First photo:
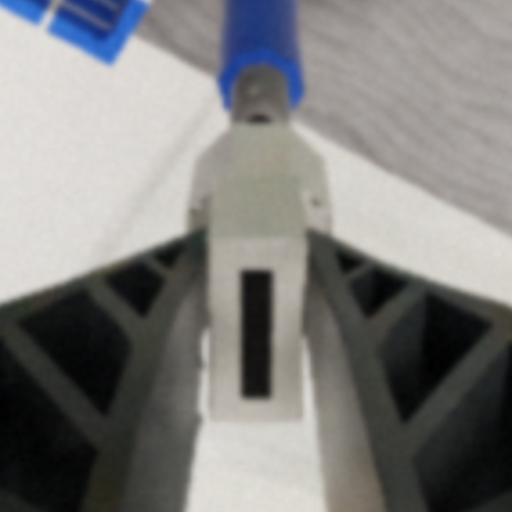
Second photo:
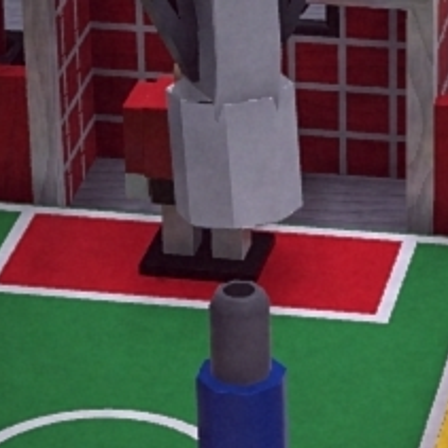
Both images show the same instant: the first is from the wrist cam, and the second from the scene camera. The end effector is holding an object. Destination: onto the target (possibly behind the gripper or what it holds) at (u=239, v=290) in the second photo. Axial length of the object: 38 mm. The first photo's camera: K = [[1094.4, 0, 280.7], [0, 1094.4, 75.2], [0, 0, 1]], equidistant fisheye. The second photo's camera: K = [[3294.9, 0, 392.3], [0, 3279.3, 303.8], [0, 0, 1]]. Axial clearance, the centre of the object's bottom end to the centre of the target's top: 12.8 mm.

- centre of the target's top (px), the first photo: x=259, y=130
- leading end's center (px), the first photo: x=260, y=183
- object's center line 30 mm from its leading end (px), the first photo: x=257, y=296
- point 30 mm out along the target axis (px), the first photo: x=257, y=256
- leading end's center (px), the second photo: x=239, y=210
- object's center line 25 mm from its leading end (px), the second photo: x=225, y=34
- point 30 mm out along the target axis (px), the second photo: x=233, y=93
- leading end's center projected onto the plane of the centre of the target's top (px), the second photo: x=241, y=292
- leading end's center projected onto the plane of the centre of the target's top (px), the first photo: x=260, y=135

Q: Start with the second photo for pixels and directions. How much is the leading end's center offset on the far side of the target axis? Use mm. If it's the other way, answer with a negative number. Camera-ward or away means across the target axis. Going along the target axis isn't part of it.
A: -0.6

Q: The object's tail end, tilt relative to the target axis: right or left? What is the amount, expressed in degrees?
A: left, 3°

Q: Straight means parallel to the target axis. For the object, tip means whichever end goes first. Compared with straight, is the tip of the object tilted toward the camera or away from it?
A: The tip is tilted 8° toward the camera.

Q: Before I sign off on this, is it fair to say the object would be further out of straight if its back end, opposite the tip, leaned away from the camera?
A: Yes
